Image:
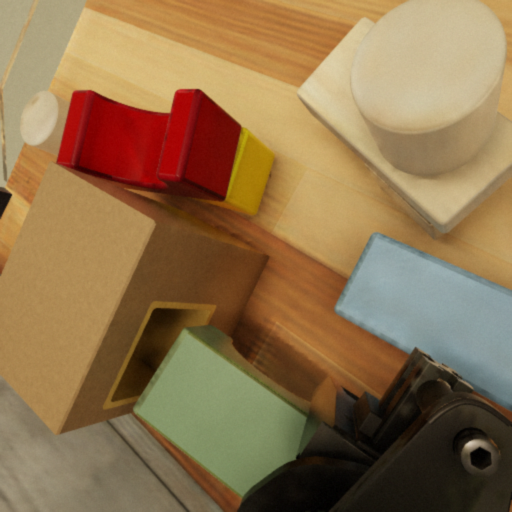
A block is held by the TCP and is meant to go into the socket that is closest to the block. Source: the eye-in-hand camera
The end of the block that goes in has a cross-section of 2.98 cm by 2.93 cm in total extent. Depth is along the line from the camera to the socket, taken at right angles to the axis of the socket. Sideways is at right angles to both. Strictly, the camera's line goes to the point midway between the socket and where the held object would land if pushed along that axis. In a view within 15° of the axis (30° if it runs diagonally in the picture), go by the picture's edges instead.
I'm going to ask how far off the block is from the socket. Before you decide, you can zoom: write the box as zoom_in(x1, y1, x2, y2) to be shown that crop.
zoom_in(40, 202, 350, 512)
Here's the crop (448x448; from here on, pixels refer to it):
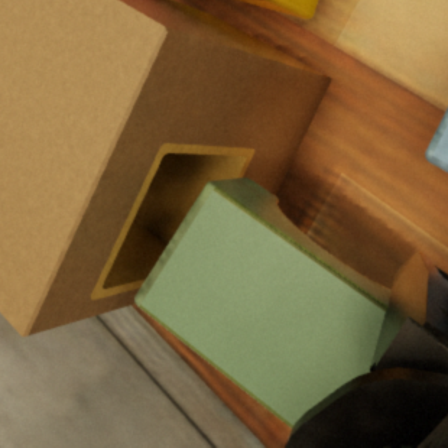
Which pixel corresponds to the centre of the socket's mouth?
(181, 216)
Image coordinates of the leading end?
(193, 231)
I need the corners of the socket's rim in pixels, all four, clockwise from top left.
(164, 153), (248, 155), (194, 266), (100, 290)
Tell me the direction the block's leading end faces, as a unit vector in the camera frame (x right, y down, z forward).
[-0.82, -0.52, 0.23]
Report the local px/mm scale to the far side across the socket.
2.1
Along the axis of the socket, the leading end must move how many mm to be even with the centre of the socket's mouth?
5.0 mm
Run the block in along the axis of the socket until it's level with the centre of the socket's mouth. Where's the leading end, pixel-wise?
(179, 220)
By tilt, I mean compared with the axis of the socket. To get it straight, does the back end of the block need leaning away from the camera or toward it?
Toward the camera
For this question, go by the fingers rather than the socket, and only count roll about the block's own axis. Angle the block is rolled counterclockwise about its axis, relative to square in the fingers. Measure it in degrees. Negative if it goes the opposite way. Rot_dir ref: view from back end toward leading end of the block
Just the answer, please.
-7.7
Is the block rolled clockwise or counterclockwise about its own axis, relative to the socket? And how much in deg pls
clockwise, 7.5°
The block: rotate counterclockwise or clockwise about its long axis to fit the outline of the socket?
counterclockwise
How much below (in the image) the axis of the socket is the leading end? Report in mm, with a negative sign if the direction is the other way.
0.9
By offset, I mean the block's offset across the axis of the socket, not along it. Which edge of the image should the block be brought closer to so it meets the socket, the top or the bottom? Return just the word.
top
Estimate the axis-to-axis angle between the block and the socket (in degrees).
14.1°
